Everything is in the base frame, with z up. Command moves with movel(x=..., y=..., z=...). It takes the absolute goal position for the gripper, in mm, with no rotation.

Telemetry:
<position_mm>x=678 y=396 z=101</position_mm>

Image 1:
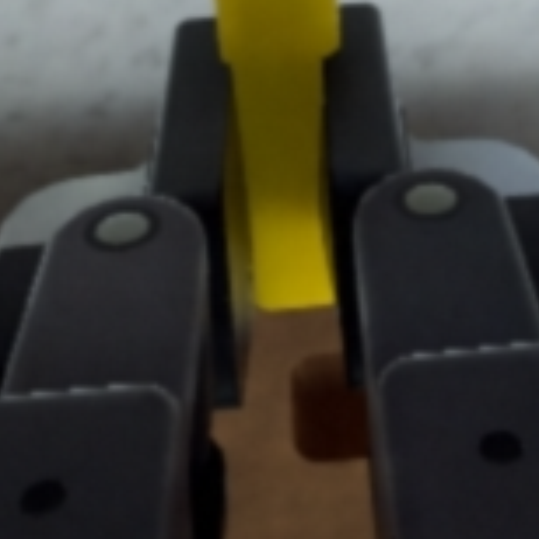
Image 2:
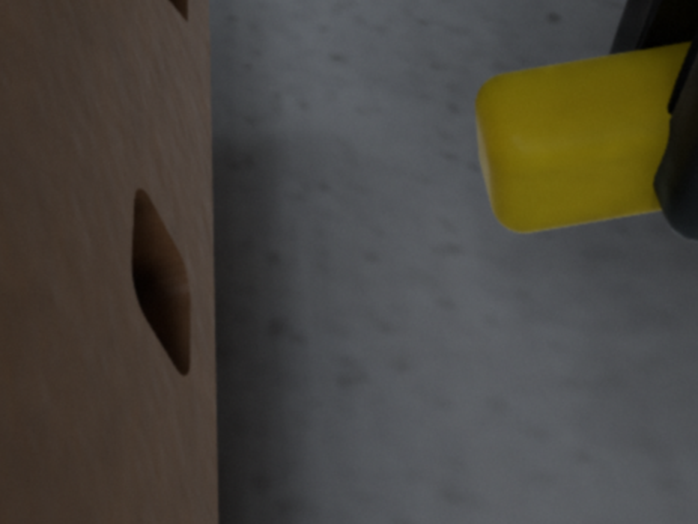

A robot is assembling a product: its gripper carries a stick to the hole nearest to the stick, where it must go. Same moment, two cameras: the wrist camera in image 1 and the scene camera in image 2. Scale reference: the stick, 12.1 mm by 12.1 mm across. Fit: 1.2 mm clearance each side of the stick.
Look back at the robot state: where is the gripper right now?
x=678 y=396 z=101
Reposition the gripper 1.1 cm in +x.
movel(x=689, y=396, z=101)
